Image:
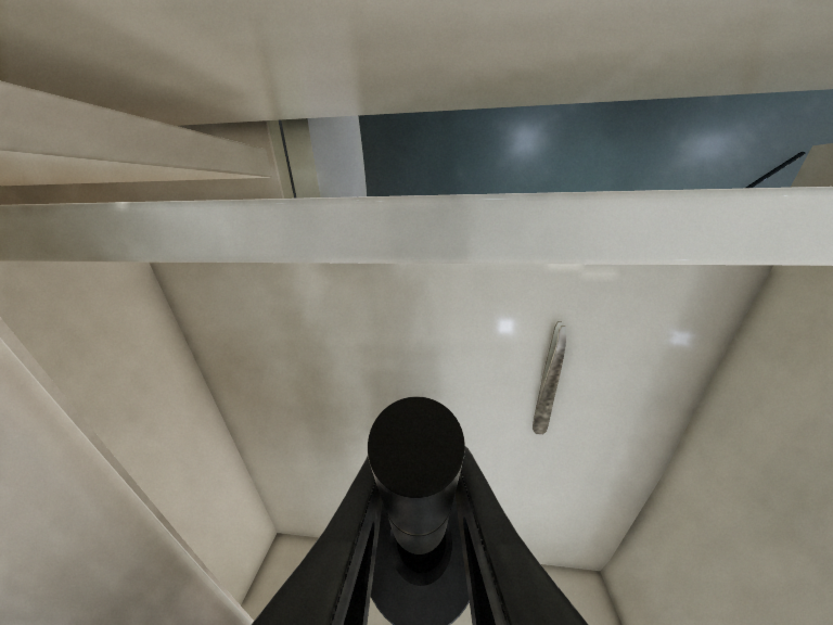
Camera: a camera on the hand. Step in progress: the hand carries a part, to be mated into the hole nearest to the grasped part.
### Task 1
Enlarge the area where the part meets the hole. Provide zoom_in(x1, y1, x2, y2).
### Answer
zoom_in(300, 400, 500, 600)
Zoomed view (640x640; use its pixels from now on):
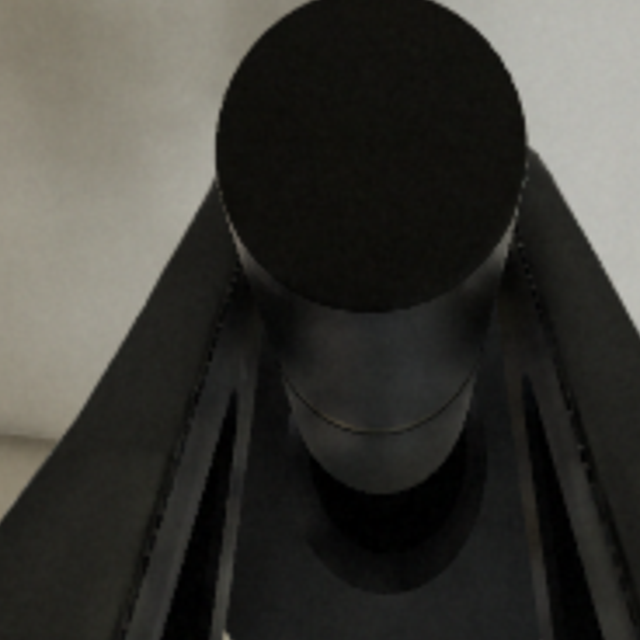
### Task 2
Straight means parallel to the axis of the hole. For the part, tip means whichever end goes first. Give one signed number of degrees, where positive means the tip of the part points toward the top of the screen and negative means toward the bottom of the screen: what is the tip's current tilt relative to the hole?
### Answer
-10
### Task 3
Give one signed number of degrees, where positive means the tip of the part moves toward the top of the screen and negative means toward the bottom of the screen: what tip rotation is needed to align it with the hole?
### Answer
10
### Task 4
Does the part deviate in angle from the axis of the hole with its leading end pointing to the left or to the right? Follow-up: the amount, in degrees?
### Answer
0°
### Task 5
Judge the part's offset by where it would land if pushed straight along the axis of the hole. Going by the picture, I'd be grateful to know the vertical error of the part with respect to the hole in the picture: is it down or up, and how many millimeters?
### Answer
Up, 7.8 mm
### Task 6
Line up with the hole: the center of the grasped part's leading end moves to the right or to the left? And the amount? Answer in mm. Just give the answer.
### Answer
right, 0.6 mm
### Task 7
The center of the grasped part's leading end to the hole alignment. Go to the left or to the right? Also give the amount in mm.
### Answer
right, 0.6 mm
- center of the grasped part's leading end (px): [380, 371]
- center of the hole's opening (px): [385, 447]
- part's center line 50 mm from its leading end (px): [375, 236]
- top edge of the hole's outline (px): [384, 321]
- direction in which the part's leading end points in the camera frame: [0.02, 0.77, 0.63]
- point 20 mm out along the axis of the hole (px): [384, 452]
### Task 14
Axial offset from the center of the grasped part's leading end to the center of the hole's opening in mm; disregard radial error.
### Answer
Can't tell exactly when looking along the axis: roughly 0 to 12 mm. A side view would settle it.
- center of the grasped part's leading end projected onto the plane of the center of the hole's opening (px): [380, 372]
